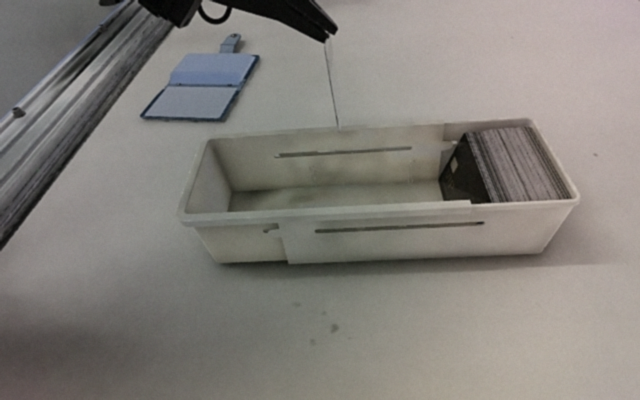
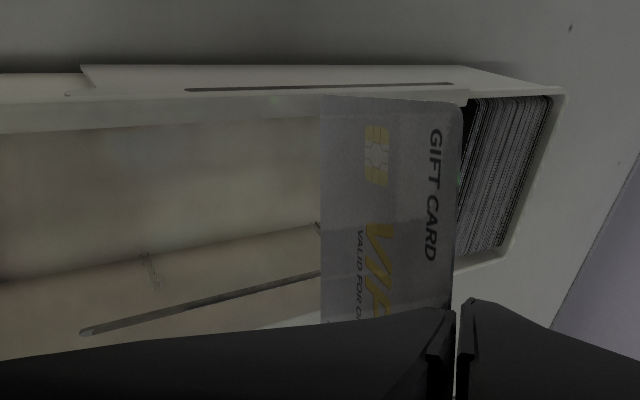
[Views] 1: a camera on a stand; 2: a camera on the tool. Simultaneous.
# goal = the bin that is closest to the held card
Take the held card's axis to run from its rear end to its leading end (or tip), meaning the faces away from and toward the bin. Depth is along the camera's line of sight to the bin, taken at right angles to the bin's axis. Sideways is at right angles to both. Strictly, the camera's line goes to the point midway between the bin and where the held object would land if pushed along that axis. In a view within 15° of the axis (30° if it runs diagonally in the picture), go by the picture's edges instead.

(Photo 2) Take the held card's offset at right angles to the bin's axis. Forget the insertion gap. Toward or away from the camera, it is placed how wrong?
Too much toward the camera

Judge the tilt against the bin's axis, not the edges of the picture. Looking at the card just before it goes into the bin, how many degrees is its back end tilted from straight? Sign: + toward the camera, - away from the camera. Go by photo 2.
+16°

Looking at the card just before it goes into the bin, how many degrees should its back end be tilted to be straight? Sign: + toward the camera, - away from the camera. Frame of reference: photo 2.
-16°

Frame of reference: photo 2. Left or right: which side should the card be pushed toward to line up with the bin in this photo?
right
